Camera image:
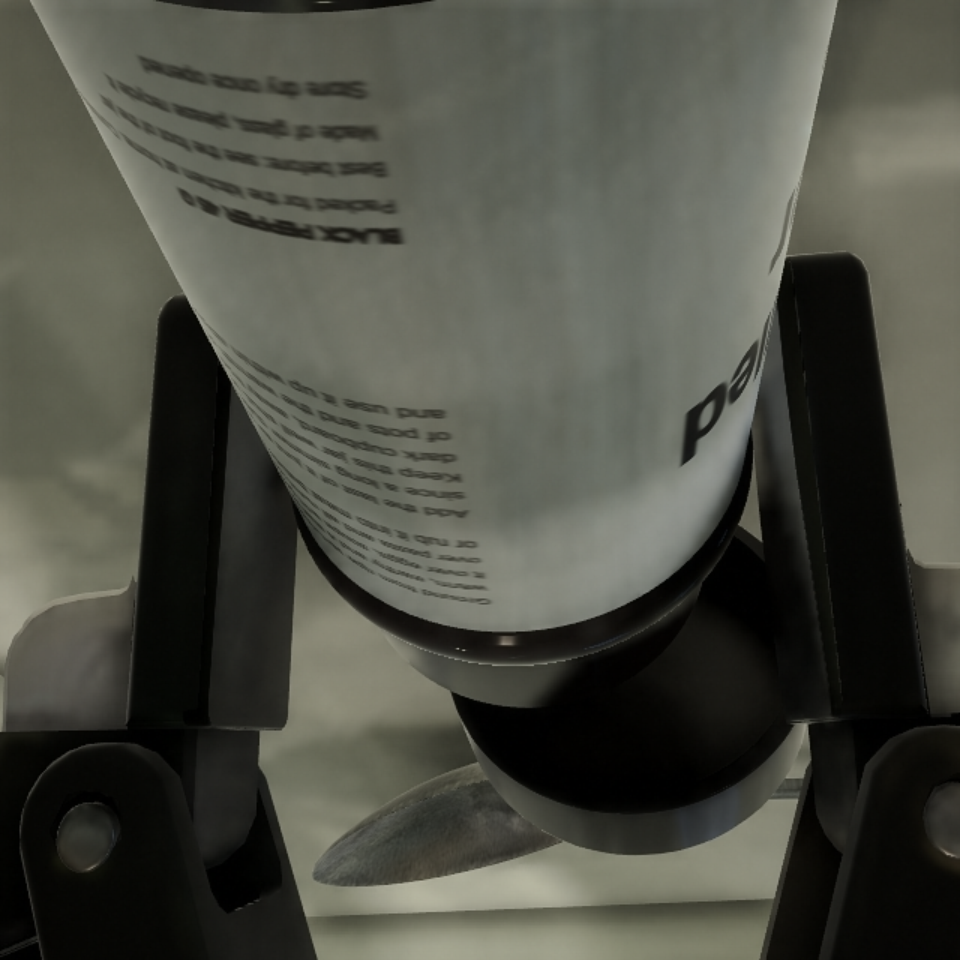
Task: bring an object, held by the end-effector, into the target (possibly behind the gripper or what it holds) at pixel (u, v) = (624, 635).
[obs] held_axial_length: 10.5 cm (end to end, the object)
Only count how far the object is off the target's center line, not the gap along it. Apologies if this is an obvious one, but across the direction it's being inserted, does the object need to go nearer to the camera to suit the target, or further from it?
nearer

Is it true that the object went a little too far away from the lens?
Yes

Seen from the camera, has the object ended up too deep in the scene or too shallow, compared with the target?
Too deep

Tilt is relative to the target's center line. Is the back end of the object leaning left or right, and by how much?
Right, 3°

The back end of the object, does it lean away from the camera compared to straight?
No

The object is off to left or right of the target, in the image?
Left

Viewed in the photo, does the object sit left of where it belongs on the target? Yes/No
Yes

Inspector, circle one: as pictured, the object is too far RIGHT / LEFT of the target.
Left
